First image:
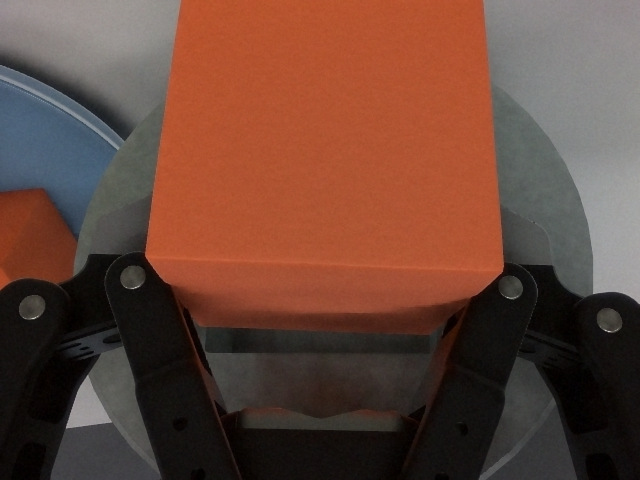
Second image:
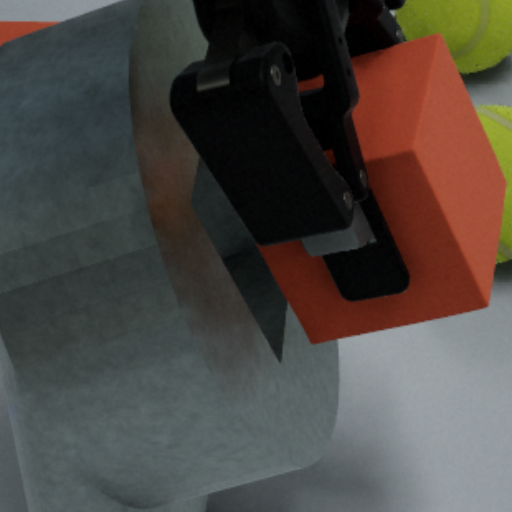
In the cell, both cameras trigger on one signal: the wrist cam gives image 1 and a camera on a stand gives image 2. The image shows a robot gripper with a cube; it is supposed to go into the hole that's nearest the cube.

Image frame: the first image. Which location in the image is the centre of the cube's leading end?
(319, 224)

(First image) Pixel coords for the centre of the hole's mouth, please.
(321, 244)

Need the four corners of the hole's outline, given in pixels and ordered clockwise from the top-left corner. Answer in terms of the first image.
(223, 152), (427, 144), (437, 353), (204, 352)

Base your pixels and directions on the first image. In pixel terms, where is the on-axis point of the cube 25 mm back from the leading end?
(323, 185)

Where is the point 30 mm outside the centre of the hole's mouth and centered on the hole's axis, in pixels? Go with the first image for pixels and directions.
(308, 203)

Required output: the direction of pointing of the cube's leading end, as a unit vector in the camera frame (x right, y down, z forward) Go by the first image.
[-0.03, 0.35, 0.94]

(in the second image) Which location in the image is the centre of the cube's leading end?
(290, 210)

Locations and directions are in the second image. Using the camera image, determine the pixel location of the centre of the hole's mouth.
(246, 221)

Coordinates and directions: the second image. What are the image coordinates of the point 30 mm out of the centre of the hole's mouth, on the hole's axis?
(333, 194)

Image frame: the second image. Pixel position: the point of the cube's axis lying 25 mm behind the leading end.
(362, 193)

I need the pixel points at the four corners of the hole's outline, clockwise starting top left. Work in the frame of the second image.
(213, 83), (294, 236), (281, 365), (190, 203)

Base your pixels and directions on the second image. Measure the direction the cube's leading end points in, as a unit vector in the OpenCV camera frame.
[-0.91, 0.23, 0.36]

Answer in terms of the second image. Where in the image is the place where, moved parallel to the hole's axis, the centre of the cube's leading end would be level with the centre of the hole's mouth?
(246, 223)

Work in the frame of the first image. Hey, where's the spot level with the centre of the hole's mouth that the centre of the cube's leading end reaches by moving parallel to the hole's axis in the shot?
(325, 243)

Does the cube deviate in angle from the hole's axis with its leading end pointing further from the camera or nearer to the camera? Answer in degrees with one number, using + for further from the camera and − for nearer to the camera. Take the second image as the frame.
+7

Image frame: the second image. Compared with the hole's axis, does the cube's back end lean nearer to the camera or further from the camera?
nearer

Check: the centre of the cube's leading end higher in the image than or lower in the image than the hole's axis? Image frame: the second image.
lower

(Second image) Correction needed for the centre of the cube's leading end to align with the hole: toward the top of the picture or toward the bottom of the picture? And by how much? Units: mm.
1 mm up

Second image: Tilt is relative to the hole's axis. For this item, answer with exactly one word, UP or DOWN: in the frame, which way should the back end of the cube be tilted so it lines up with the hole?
UP

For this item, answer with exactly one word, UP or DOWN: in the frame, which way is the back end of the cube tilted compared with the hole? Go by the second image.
DOWN

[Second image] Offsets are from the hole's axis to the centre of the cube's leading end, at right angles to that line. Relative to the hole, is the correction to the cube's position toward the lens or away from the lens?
Away from the lens

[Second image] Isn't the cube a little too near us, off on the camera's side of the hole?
Yes

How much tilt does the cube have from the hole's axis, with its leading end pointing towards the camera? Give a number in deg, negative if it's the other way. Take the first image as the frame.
-3
